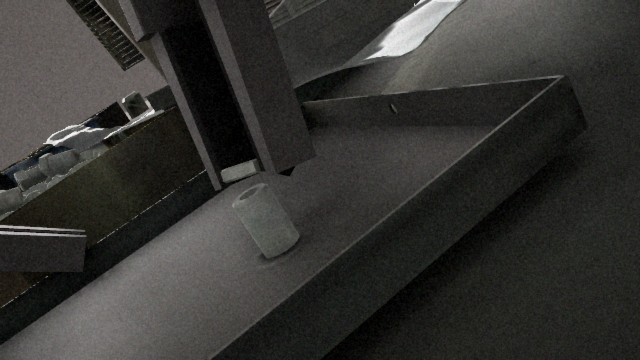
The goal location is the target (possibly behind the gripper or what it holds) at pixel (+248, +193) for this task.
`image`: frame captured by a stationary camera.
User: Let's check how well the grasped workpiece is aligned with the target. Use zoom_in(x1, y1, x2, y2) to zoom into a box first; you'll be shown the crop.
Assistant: zoom_in(200, 110, 320, 230)
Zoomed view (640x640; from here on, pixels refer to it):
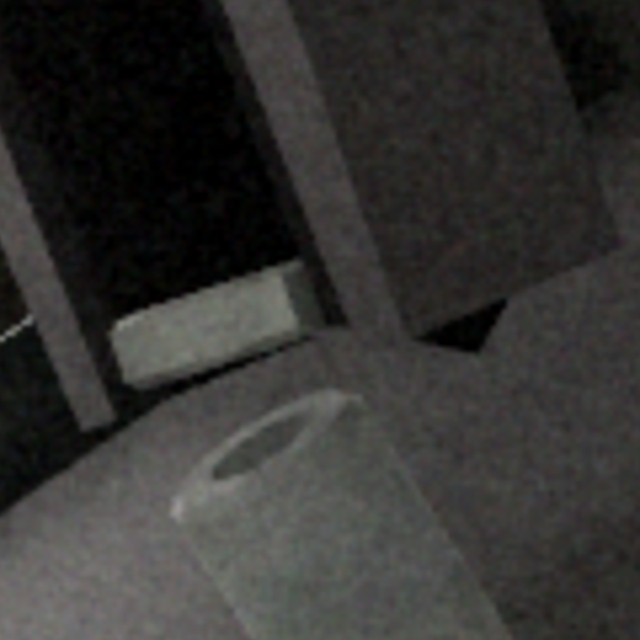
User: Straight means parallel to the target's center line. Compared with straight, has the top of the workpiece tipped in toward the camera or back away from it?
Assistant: It has tipped 14 degrees back away from the camera.
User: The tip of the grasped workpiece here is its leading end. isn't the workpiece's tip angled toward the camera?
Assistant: yes
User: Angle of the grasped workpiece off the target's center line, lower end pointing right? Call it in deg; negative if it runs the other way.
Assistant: -14
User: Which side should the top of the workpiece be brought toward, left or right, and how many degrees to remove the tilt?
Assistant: Left, 14°
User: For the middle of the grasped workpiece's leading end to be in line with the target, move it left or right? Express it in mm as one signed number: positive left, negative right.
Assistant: 4.4
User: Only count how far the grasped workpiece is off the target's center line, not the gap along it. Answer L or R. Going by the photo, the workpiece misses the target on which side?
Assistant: R
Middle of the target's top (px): (260, 446)
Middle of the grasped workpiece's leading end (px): (299, 339)
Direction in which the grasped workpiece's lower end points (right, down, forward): [0.31, 0.95, 0.04]
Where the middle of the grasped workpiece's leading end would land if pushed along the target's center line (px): (331, 391)
